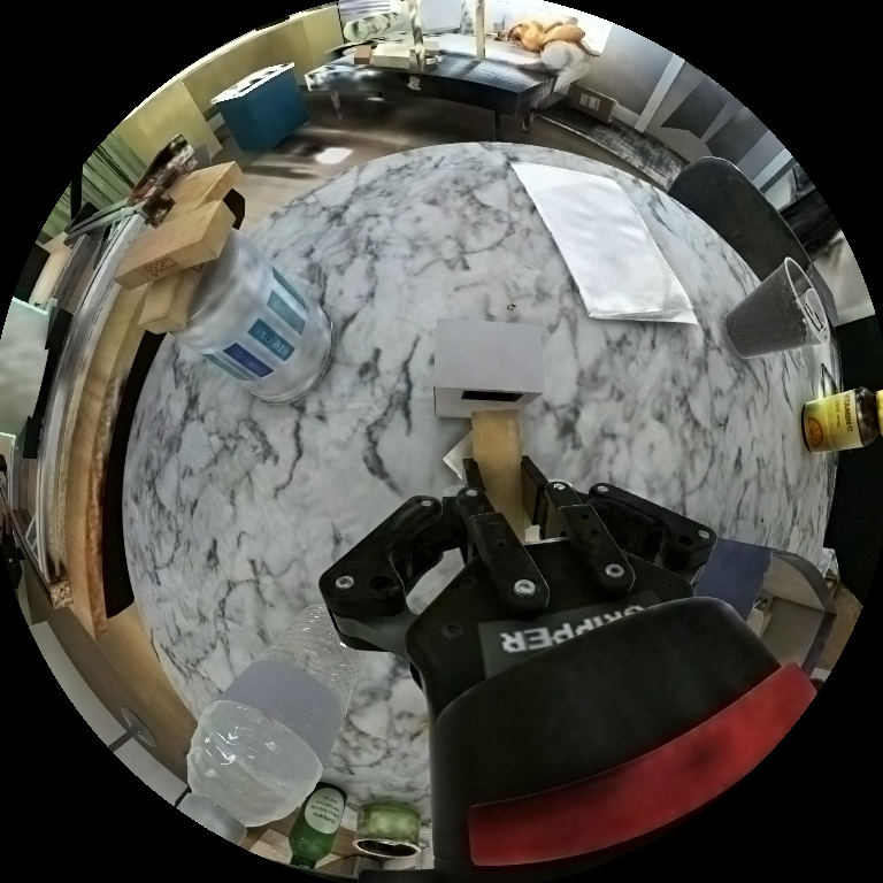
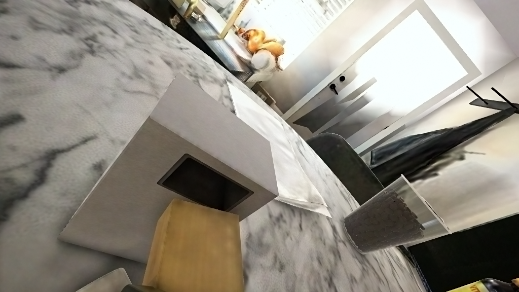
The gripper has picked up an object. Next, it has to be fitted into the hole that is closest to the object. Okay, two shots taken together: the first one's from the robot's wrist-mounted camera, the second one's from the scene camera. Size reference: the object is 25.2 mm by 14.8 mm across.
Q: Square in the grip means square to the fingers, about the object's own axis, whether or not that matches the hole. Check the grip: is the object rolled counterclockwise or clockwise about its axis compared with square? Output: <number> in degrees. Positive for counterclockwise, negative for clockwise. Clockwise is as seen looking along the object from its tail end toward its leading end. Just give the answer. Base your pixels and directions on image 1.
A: +10
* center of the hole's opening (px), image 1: [491, 396]
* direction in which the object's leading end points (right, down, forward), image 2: [-0.14, -0.64, 0.75]
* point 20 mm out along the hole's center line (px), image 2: [199, 239]

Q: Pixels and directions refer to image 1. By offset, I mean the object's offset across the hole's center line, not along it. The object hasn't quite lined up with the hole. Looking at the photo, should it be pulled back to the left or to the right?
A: It should be pulled back to the left.

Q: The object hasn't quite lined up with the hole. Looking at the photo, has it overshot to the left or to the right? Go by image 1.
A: It has overshot to the right.

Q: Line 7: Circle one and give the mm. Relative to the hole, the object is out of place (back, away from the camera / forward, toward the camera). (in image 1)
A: Back, away from the camera, 7.7 mm

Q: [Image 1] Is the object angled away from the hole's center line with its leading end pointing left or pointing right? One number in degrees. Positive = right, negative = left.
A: -5

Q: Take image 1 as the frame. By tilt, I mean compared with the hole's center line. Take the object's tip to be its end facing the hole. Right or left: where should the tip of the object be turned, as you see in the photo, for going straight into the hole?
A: right
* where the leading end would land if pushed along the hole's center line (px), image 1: [494, 399]
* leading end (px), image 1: [494, 412]
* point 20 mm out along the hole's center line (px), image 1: [490, 434]
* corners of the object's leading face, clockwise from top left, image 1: [470, 411], [518, 408], [515, 414], [472, 416]
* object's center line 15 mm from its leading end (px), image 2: [196, 260]
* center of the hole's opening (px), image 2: [207, 188]
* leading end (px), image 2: [199, 217]

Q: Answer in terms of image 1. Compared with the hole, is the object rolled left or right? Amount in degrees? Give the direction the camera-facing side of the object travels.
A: 9 degrees left

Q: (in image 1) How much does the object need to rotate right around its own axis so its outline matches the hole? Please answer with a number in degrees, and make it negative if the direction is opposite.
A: +9
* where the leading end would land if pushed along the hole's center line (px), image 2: [202, 200]
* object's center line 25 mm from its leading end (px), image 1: [497, 458]
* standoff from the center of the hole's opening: 7.3 mm
